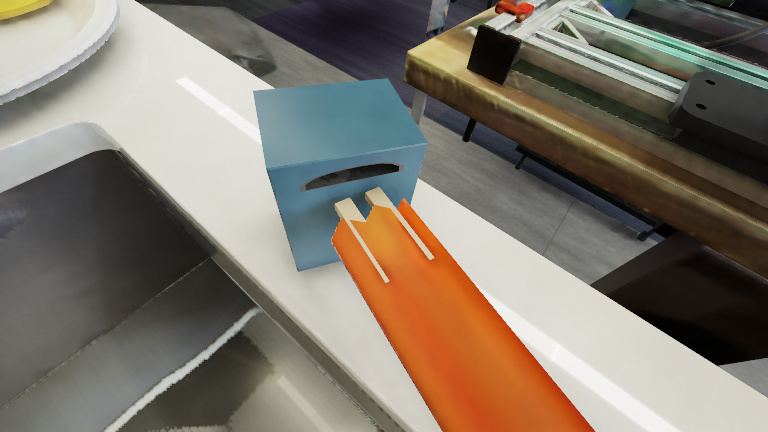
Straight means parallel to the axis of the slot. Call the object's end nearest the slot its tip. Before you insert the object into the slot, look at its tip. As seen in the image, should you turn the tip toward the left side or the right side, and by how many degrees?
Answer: The right side, 12.2 degrees

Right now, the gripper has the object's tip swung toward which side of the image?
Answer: Left

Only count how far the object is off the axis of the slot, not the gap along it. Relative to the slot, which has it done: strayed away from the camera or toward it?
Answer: away

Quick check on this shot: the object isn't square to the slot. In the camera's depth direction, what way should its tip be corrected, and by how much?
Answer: Away from the camera, 2.6°
